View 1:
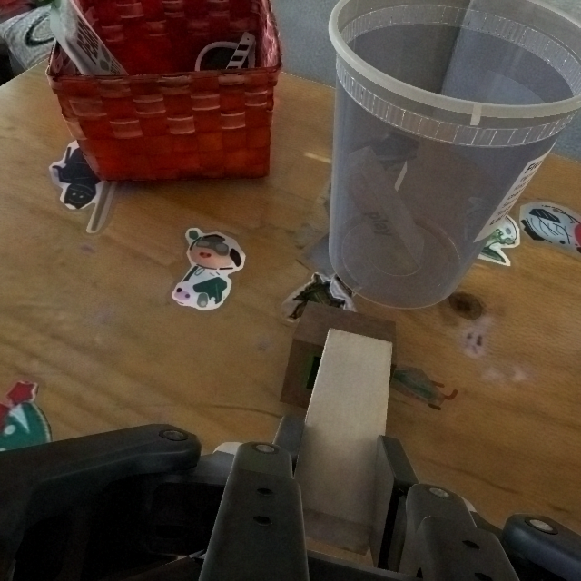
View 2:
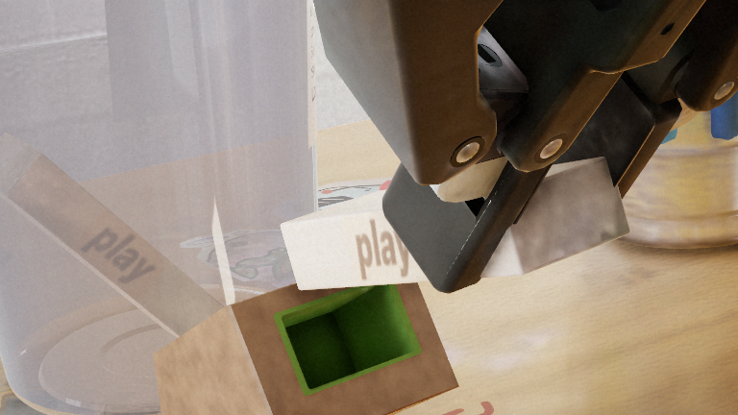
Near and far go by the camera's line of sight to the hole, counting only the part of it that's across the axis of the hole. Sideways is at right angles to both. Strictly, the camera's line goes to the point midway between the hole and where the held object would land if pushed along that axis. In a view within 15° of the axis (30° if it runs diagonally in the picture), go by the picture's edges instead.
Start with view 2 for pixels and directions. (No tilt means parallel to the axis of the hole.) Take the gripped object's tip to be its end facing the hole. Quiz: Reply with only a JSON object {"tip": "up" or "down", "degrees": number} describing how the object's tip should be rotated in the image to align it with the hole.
{"tip": "down", "degrees": 13}
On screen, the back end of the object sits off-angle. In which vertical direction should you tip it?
Up
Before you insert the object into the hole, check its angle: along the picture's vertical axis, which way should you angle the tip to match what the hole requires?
Down
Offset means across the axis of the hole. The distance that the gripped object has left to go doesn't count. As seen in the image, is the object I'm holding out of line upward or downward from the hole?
upward
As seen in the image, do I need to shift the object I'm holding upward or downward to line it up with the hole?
downward
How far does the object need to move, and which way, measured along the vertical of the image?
17 mm toward the bottom
